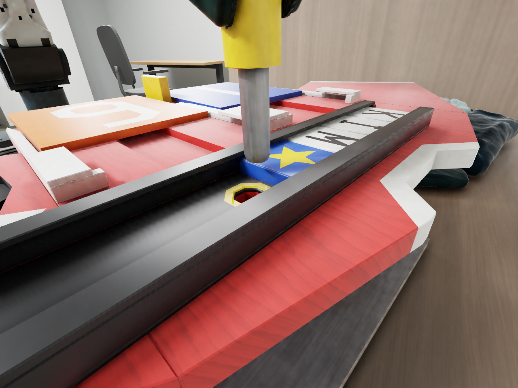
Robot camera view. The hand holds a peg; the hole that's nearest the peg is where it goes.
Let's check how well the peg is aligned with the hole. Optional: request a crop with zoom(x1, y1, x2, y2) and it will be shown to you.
zoom(180, 50, 360, 230)
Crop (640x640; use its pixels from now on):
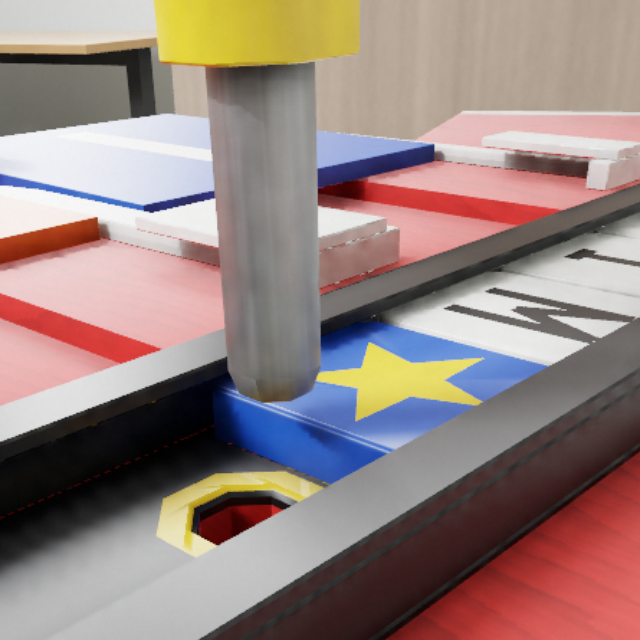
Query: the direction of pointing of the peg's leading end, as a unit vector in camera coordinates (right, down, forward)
[0.04, 0.85, 0.52]
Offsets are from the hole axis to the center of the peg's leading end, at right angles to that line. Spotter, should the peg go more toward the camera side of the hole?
Yes
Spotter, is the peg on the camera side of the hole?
No
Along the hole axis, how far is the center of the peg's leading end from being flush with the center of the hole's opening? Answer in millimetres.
11.0 mm
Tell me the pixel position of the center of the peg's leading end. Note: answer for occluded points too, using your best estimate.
(275, 388)
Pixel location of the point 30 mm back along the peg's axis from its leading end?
(259, 55)
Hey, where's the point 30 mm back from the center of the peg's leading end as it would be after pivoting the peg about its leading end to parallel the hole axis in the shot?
(264, 54)
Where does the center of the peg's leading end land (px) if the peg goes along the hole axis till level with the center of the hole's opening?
(278, 485)
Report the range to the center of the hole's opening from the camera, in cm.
9.3 cm
